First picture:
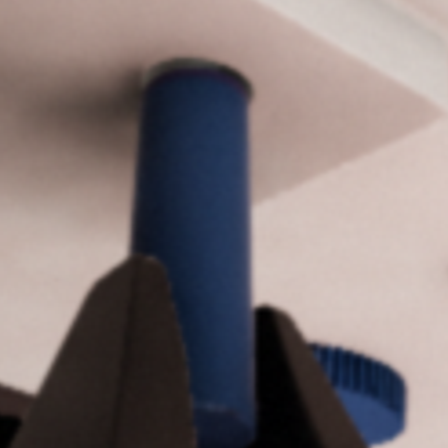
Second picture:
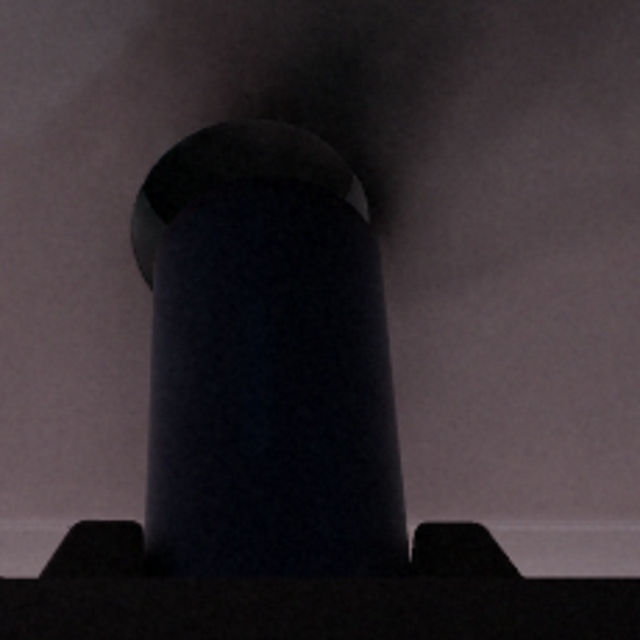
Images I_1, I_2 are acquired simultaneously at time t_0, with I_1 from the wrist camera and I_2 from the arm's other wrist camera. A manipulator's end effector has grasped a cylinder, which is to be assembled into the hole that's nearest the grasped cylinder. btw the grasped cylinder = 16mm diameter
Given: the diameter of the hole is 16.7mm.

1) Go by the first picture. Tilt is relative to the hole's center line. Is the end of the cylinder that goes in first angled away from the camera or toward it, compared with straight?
away
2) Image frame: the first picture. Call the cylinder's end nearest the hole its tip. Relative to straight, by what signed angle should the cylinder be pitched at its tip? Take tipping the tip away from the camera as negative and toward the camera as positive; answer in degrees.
+8°
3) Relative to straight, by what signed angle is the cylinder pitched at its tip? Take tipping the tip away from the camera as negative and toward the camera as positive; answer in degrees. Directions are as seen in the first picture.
-8°
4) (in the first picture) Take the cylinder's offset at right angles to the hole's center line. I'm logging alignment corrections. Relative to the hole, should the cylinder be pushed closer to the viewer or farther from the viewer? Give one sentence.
It should be pushed farther from the viewer.
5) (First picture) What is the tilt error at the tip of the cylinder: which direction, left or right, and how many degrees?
Left, 6°
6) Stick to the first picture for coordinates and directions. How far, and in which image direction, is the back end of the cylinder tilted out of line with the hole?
6° to the right
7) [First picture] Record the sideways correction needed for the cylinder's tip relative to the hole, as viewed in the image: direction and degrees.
Right, 6°
